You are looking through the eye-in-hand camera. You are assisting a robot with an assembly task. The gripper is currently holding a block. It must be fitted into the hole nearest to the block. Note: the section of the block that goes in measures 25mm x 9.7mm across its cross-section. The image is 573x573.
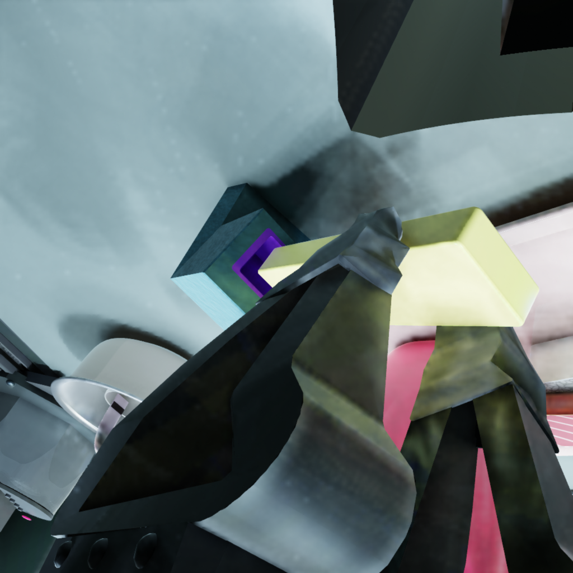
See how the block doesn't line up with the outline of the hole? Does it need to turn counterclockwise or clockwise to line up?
clockwise
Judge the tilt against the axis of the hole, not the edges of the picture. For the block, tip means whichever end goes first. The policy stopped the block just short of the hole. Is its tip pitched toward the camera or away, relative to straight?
Its tip is pitched toward the camera.
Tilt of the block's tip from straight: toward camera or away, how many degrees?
Toward, 8°
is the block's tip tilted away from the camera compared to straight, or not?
no
